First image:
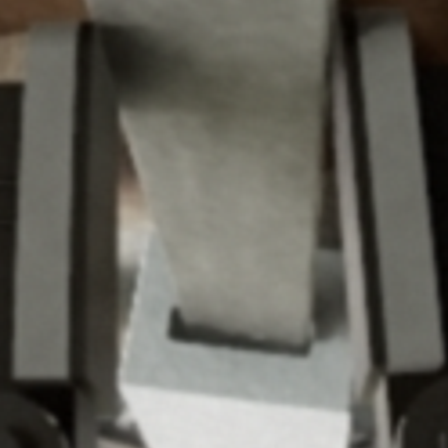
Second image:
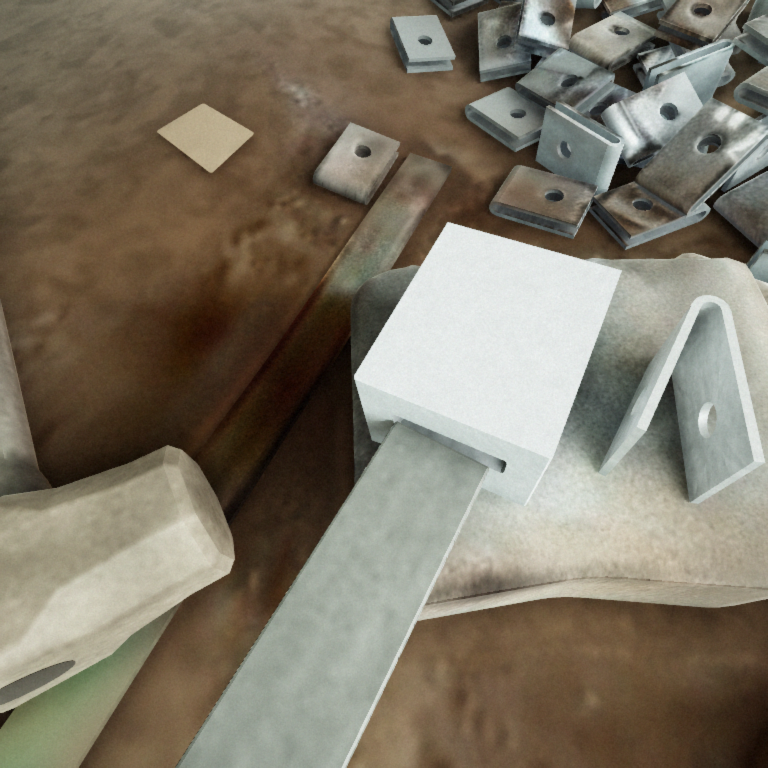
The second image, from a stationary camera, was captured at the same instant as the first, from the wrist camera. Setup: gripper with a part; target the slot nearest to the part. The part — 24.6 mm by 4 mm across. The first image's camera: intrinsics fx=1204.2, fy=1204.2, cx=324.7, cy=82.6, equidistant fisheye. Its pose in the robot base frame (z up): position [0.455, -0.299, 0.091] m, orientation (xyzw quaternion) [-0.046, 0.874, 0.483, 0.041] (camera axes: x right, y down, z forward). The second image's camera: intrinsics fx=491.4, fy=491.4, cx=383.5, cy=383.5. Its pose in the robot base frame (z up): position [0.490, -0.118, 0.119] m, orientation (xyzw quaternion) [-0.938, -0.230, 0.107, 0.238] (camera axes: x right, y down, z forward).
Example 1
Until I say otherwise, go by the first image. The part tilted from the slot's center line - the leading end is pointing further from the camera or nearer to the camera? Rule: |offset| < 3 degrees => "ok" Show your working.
Leading end at (247, 325)
50 mm back along its center line: (237, 247)
If it were straight, that would be at (231, 212)
The difference has a component of 34.1 px nearer to the camera
At about 5.75 px/mm, that's 34.1 / 5.75 = 5.9 mm
Its back end leans asin(5.9 / 50) = 7° that way, so its leading end points further from the camera
Answer: Further

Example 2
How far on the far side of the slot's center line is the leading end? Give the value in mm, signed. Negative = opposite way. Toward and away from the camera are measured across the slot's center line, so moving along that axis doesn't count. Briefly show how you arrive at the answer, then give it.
The first image: leading end at (247, 325), slot at (240, 331)
The second image: leading end at (441, 446), slot at (447, 443)
Let g be the gap along the axis, d the offset away from the first image's camera, and s the offset to the right in the first image
s ≈ 1.5 mm
In the first image it looks 0.9 mm out along the axis: 0.35 g + 0.94 d - 0.01 s = 0.9
In the second image it looks 1.2 mm out along the axis: 0.93 g + 0.33 d + 0.15 s = 1.2
Solving: g = 0.8 mm, d = 0.7 mm
Answer: 0.7

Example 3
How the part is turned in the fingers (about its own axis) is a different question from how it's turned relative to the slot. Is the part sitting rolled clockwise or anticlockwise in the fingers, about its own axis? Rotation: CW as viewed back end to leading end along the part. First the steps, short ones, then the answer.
Across its leading end, its midline runs from (185, 312) to (309, 337)
Square in the fingers, that would run from (184, 327) to (310, 322)
So it's rolled about 14° clockwise
Answer: Clockwise

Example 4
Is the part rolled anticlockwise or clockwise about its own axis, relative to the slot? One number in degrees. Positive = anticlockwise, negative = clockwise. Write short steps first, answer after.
Across its leading end, its midline runs from (185, 312) to (309, 337)
Matched to the slot, that would run from (184, 316) to (309, 333)
So it's rolled about 4° clockwise
Answer: -4

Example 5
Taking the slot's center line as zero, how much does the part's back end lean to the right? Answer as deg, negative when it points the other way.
0

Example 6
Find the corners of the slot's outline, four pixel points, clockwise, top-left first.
(172, 304), (314, 321), (309, 358), (165, 340)

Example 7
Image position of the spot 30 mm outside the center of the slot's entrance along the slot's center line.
(230, 270)

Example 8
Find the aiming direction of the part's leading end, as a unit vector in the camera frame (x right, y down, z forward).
[-0.03, 0.43, 0.90]

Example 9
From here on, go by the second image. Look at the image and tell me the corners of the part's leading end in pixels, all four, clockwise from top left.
(395, 419), (491, 466), (487, 473), (395, 427)

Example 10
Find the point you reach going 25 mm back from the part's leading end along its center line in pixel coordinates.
(389, 538)

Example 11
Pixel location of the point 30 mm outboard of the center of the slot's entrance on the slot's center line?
(389, 564)

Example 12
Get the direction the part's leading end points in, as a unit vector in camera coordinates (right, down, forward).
[0.49, -0.72, 0.49]

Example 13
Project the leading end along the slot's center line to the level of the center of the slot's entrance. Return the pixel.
(442, 443)

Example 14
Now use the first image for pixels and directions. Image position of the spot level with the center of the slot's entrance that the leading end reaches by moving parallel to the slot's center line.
(247, 326)

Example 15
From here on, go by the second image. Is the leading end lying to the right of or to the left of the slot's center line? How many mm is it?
1.1 mm left

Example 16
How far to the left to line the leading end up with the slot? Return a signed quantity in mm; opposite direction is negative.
-1.1

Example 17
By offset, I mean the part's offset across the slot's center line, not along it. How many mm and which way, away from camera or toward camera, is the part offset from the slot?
1.3 mm away from the camera.

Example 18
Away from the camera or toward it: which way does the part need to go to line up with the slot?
toward
